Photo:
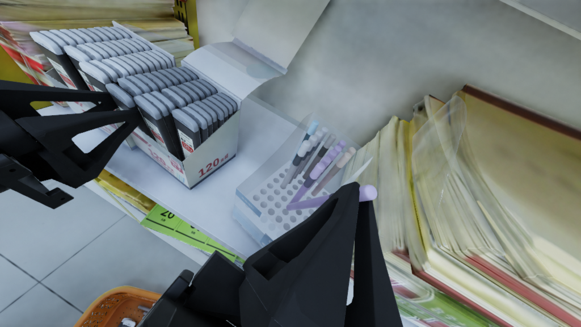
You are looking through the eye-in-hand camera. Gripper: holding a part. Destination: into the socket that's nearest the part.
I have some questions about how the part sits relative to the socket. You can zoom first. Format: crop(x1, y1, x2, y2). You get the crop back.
crop(230, 140, 330, 240)
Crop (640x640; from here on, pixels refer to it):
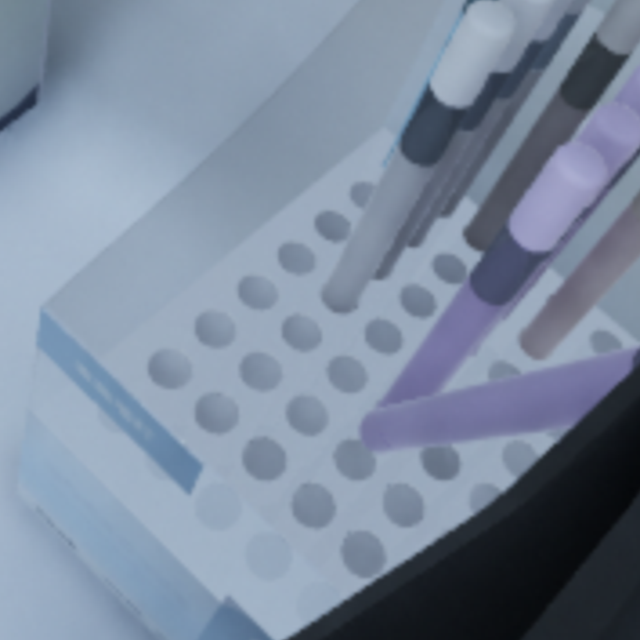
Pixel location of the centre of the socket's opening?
(355, 458)
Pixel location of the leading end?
(377, 431)
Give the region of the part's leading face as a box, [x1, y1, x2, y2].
[357, 409, 396, 453]
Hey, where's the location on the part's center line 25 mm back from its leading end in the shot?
(425, 422)
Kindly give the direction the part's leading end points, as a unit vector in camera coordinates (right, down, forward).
[-0.35, 0.30, 0.89]
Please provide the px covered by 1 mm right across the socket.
4.6
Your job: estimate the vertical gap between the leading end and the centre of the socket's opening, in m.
0.015
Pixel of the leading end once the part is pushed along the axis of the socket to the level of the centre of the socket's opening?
(356, 460)
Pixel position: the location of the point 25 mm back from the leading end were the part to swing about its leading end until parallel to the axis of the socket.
(417, 376)
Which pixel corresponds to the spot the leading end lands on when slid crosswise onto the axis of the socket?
(376, 430)
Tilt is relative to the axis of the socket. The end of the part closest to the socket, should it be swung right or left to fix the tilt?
It should be swung right.
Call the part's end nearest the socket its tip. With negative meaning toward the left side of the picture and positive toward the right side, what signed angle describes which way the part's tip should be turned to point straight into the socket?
+4°
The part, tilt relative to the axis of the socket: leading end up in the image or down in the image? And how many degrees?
19° up
